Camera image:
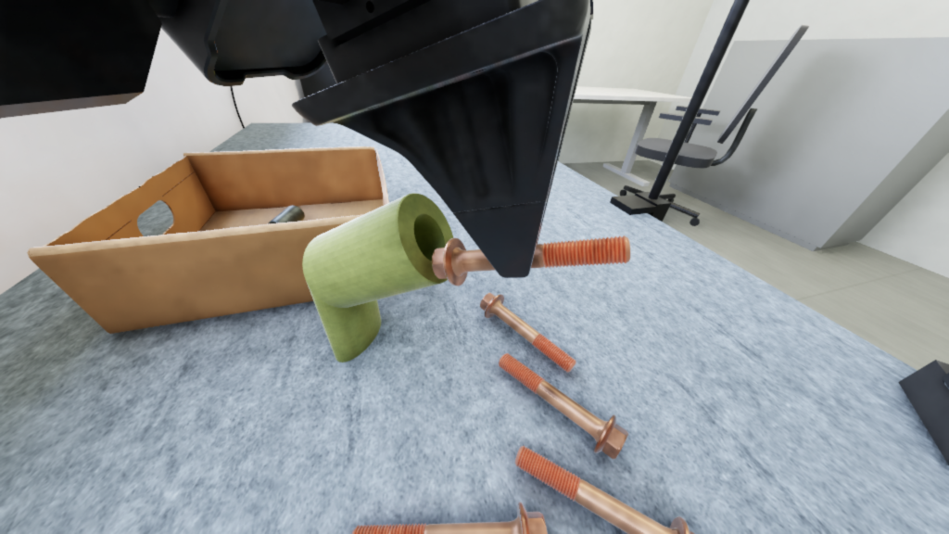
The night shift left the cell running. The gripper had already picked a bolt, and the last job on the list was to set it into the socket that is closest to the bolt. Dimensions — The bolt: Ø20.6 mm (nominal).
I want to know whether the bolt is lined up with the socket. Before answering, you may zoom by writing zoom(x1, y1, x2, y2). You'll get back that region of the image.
zoom(360, 110, 650, 400)
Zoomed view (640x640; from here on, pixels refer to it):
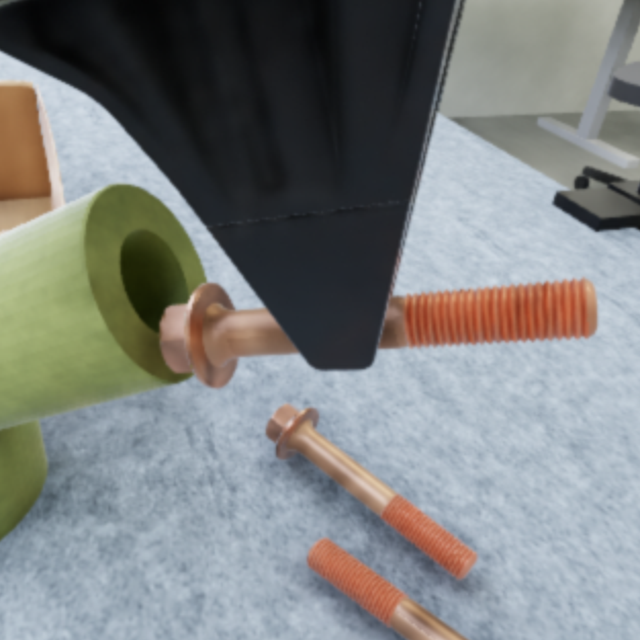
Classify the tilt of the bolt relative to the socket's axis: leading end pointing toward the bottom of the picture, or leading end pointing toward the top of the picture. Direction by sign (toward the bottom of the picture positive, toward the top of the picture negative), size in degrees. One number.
-11
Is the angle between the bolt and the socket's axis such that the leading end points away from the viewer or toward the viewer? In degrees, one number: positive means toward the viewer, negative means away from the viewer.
0
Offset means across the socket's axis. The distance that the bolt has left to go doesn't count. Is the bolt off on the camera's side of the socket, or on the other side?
the camera's side
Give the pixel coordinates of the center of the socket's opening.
[156, 282]
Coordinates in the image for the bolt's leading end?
[176, 338]
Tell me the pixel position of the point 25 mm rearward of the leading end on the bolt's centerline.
[293, 329]
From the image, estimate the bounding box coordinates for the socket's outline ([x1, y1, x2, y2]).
[119, 228, 189, 335]
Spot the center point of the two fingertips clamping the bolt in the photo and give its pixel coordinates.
[356, 346]
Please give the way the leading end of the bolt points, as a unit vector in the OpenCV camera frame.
[-0.91, 0.06, 0.42]
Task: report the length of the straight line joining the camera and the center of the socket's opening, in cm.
13.4 cm
